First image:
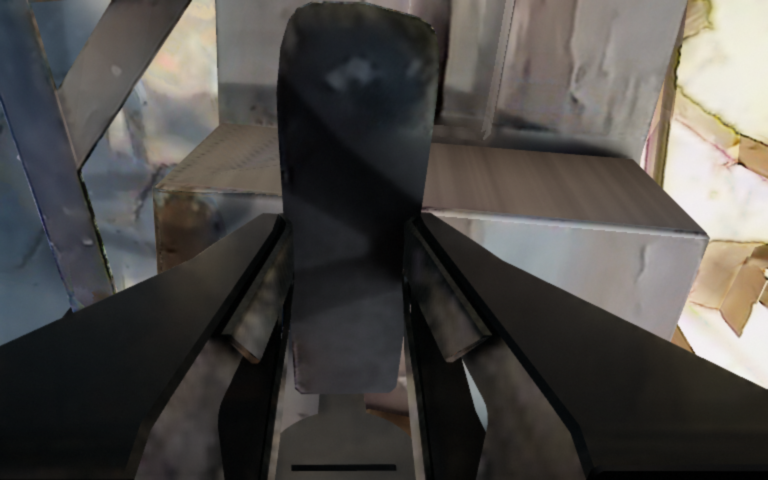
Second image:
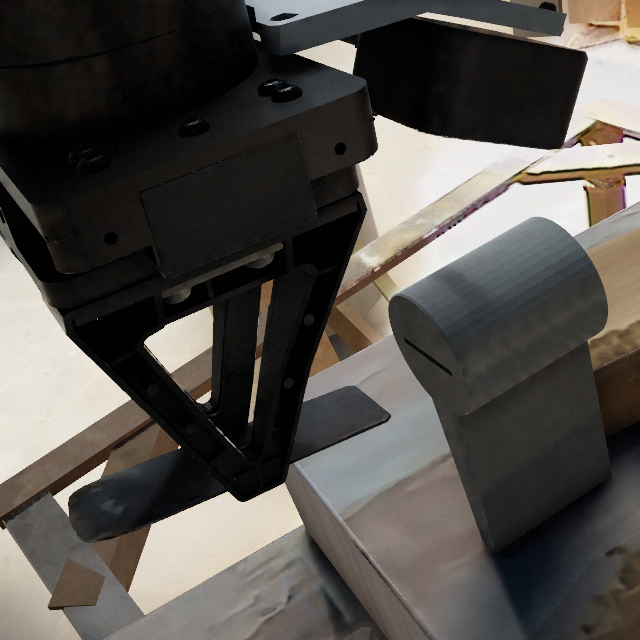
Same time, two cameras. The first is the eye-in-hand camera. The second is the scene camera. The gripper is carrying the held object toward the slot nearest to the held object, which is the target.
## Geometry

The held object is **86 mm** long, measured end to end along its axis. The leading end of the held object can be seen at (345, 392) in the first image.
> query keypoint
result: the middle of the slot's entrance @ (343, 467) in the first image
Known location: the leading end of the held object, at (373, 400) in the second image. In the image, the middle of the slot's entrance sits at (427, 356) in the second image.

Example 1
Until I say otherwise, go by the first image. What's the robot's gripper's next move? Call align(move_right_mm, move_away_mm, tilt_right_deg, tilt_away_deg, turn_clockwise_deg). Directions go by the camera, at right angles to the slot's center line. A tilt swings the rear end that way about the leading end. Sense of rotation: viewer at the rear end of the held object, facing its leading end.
align(0.2, -3.6, 0, 10, 0)
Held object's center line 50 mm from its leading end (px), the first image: (352, 209)
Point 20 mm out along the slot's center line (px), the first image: (345, 401)
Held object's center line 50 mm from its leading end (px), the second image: (204, 468)
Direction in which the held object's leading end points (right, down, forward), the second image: [0.88, -0.32, 0.34]
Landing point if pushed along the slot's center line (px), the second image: (430, 366)
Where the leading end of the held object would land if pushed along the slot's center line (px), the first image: (343, 455)
